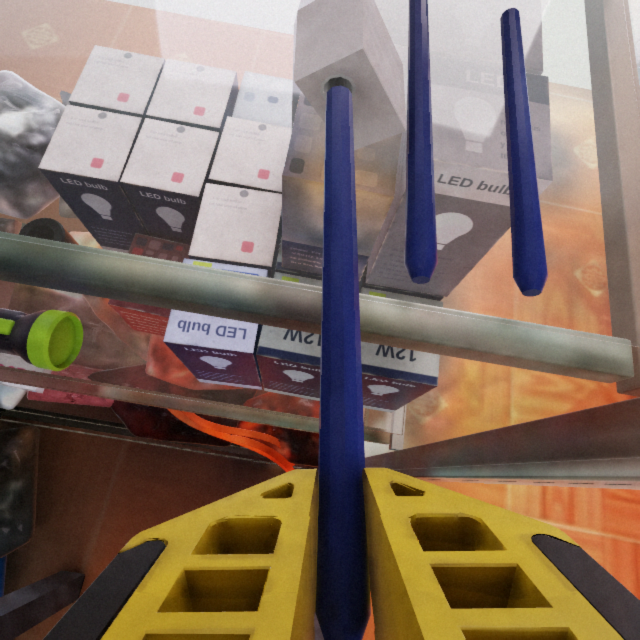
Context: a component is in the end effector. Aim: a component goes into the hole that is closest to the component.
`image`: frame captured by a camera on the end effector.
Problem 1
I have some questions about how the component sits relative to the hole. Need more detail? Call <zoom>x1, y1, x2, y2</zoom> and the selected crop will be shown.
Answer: <zoom>270, 0, 450, 180</zoom>
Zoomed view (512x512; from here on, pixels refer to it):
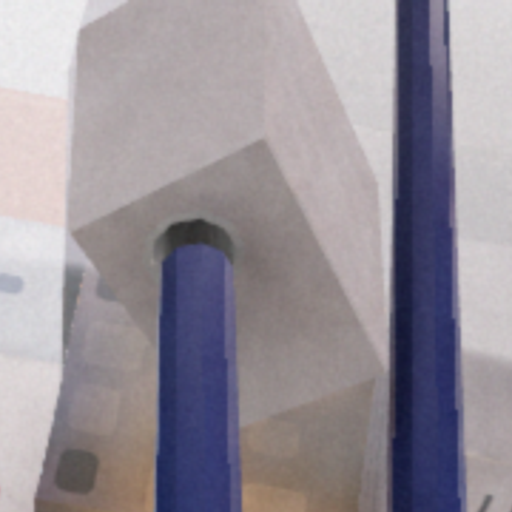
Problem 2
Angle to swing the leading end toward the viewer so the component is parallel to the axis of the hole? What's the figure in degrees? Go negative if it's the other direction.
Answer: +1.1
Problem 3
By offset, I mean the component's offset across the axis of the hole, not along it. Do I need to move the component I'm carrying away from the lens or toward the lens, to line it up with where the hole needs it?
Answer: I need to move it away from the lens.
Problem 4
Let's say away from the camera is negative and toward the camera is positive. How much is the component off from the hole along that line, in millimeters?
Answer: +6 mm
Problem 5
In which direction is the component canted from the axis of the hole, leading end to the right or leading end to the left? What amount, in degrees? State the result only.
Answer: Left, 0.7 deg
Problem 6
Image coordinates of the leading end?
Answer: (195,275)
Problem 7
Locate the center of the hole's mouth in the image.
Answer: (193,255)
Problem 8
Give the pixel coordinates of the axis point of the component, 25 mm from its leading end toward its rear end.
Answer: (197,468)
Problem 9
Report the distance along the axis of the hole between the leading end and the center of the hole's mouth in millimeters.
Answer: 10 mm
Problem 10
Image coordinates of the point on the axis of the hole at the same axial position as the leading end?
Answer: (193,321)
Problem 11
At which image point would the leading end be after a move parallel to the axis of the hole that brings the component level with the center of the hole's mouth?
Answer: (196,207)
